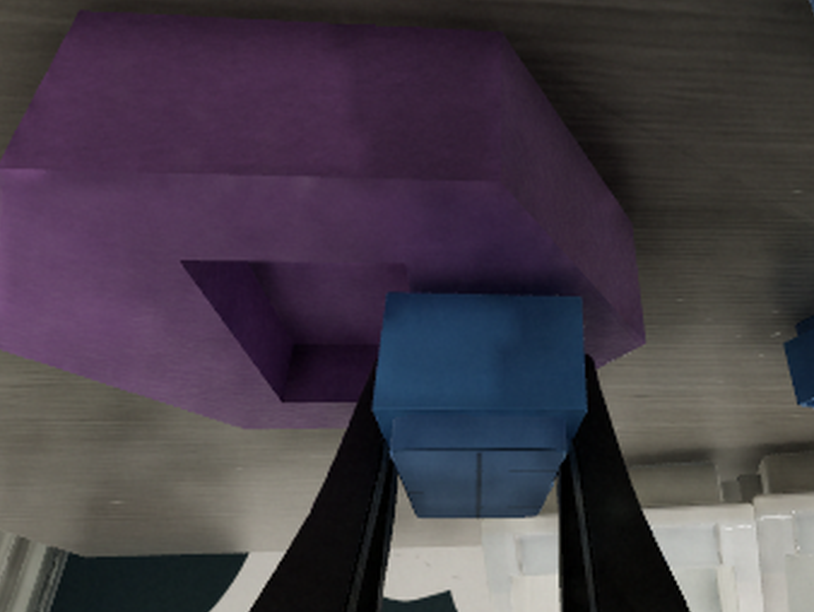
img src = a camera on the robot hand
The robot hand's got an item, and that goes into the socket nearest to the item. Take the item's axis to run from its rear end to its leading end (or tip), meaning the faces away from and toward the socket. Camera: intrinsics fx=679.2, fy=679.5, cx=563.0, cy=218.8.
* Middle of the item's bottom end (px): (483, 364)
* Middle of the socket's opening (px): (332, 346)
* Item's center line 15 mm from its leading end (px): (480, 439)
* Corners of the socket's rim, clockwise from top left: (178, 260), (405, 263), (430, 401), (282, 402)
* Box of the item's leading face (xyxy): [386, 291, 582, 412]
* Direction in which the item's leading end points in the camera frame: [-0.03, -0.84, 0.54]
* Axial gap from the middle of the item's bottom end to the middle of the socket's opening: 2.3 mm
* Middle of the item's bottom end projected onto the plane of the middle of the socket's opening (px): (483, 353)

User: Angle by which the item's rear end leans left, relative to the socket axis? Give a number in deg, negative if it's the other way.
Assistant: +1

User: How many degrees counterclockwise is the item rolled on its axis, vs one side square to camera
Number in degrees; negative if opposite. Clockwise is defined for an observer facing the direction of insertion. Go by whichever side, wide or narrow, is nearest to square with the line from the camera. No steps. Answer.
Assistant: 0

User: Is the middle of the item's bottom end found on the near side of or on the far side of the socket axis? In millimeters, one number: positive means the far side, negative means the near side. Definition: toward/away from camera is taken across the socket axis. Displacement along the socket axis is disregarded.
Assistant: +0.3
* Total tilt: 1°
